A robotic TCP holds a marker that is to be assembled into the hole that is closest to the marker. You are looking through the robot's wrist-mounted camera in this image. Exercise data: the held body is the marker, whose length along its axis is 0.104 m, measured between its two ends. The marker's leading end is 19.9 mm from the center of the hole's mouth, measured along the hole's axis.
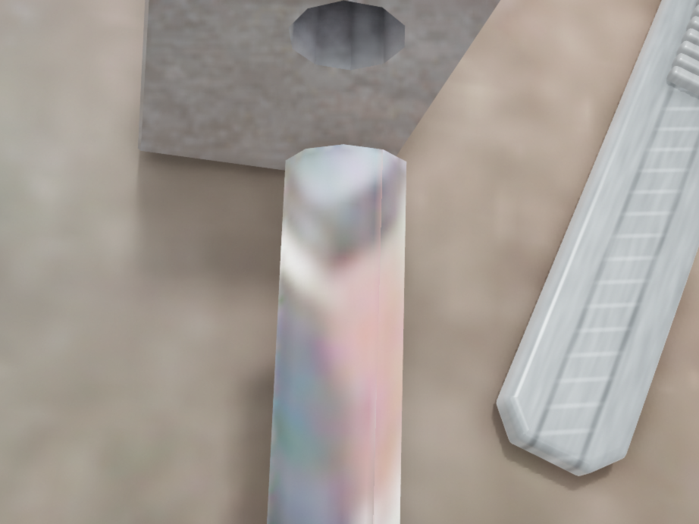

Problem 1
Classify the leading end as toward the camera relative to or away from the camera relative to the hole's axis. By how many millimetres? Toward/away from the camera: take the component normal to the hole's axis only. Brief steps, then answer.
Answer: Leading end at [346, 167], hole at [347, 37]
Gap along the axis ≈ 19.9 mm
Pushed straight in, it lands at [351, 21]
Its miss has a component of 16.0 px toward the camera
Scale that way ≈ 4.8 px/mm
Offset = 16.0 / 4.8 = 3.3 mm
So: Toward, 3.3 mm

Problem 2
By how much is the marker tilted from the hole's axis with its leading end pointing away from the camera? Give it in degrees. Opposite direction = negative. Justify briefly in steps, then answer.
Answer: If it were straight, the marker would be seen about 64° from end-on
It's seen about 69° from end-on
Its back end leans 69 - 64 = 5° away from the camera, so its leading end points toward the camera
So: -5
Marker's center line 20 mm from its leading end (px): [340, 337]
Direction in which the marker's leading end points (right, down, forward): [0.04, -0.97, 0.23]
